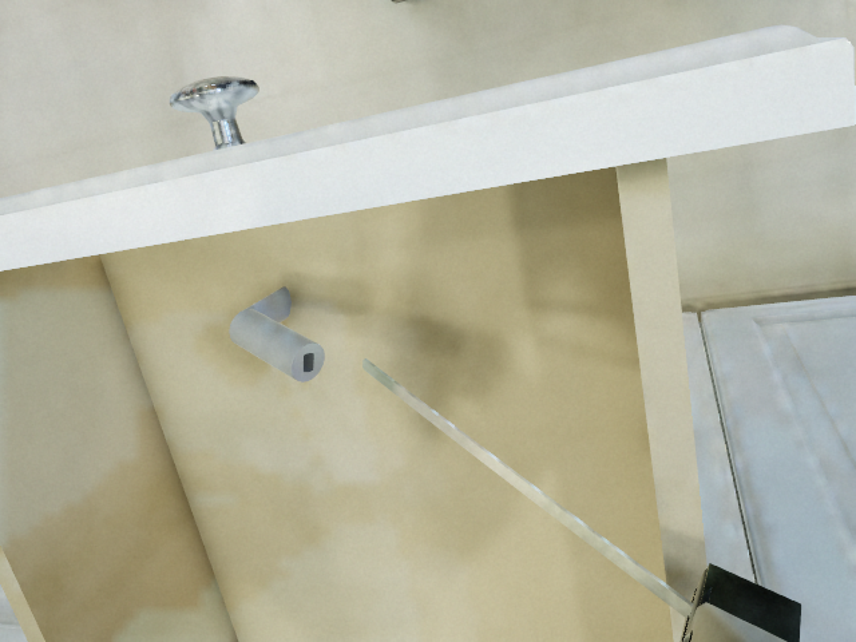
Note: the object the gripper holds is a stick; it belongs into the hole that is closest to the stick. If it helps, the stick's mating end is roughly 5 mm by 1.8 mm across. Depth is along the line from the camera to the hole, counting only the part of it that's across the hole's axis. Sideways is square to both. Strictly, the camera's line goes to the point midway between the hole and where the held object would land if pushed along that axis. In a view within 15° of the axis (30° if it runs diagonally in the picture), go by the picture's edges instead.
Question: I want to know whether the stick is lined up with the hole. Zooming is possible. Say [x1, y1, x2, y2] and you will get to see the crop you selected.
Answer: [280, 280, 450, 450]
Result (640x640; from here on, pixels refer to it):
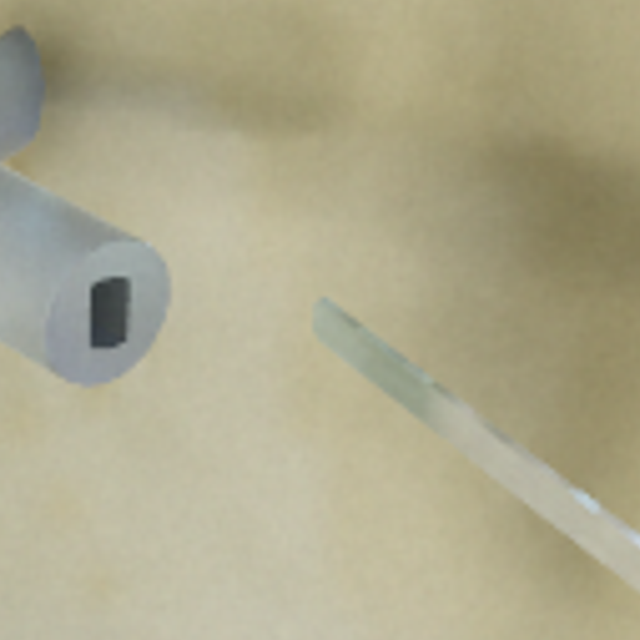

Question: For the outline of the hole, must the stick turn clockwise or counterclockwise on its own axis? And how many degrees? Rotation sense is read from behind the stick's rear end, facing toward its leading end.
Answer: Hard to tell from this view: somewhere between 22° clockwise and 13° counterclockwise. I'd look again from closer, or from another side.

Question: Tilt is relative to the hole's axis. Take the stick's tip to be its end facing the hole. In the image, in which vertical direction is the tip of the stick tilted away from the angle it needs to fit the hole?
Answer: Up

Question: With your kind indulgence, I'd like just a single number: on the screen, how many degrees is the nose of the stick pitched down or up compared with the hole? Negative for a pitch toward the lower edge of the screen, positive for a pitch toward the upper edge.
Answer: +7°

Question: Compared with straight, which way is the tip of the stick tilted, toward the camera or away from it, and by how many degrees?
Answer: Away from the camera, 2°

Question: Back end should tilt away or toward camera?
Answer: away
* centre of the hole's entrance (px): (109, 313)
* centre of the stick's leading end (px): (318, 315)
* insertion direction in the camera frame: [-0.74, -0.32, 0.59]
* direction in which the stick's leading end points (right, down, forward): [-0.66, -0.41, 0.63]
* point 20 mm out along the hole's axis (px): (238, 386)
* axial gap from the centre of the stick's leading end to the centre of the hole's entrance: 26.3 mm
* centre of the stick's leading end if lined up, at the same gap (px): (282, 410)
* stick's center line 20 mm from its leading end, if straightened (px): (467, 393)
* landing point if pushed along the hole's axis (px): (143, 223)
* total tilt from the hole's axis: 7°
